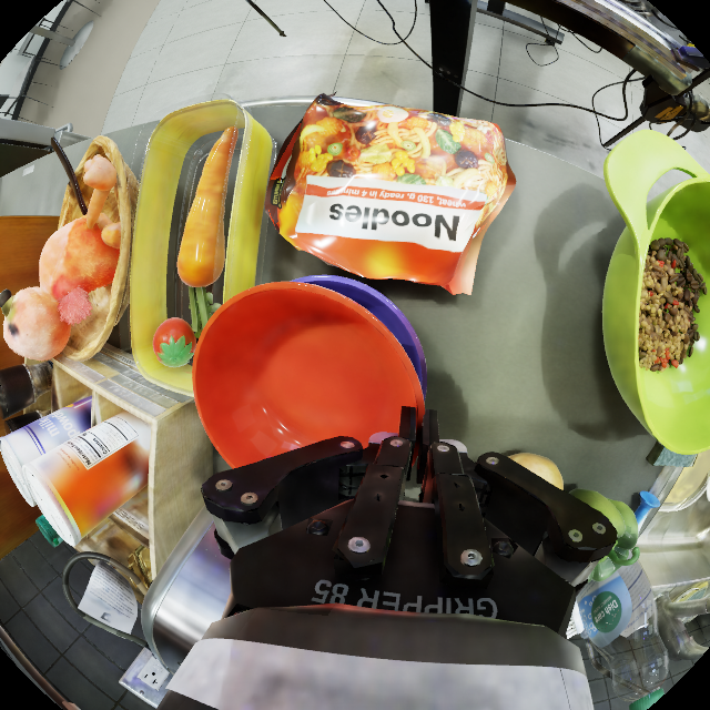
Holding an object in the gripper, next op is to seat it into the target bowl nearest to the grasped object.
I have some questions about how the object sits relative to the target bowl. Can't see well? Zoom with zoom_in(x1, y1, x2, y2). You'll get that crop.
zoom_in(170, 200, 550, 580)
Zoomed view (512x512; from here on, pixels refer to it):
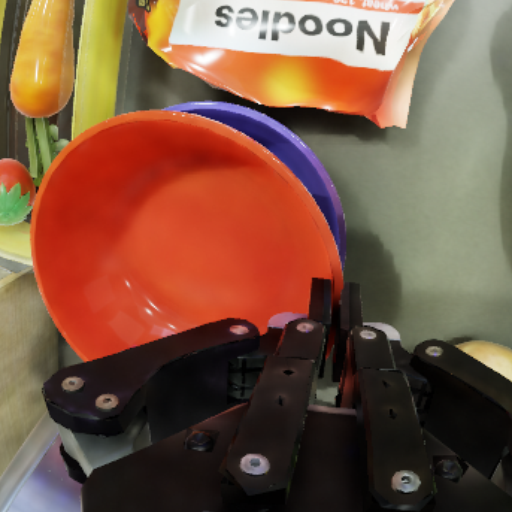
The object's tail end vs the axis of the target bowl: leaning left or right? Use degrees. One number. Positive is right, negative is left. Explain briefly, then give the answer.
Leading end at [203, 246]
30 mm back along its center line: [180, 271]
If it were straight, that would be at [181, 268]
The difference has a component of 1.4 px left
At about 2.15 px/mm, that's 1.4 / 2.15 = 0.7 mm
Its tail end leans asin(0.7 / 30) = 1° that way, so its leading end points right
Answer: -1
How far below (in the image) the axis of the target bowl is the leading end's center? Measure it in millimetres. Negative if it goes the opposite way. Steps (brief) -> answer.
Leading end at [203, 246], target bowl at [206, 241]
Gap along the axis ≈ 6.0 mm
Pushed straight in, it lands at [206, 242]
Its miss has a component of 0.7 px down in the image
Scale that way ≈ 1.86 px/mm
Offset = 0.7 / 1.86 = 0.4 mm
Answer: 0.4
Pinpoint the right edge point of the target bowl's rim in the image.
[339, 251]
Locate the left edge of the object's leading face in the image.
[123, 238]
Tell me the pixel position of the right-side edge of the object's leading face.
[294, 254]
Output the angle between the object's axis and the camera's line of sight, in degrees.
30°
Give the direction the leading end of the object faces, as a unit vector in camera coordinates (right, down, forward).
[0.24, -0.29, 0.93]
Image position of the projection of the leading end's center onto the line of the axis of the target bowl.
[202, 245]
